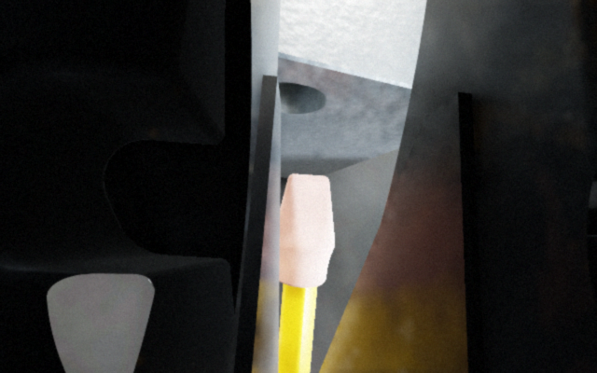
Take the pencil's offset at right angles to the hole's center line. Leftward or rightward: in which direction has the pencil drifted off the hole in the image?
Rightward

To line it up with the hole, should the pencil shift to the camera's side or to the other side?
the camera's side

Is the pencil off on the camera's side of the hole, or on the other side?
the other side

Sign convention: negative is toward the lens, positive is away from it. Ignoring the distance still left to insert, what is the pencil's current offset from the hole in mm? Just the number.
7.7

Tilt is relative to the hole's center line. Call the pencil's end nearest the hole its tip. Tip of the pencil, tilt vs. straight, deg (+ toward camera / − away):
12°
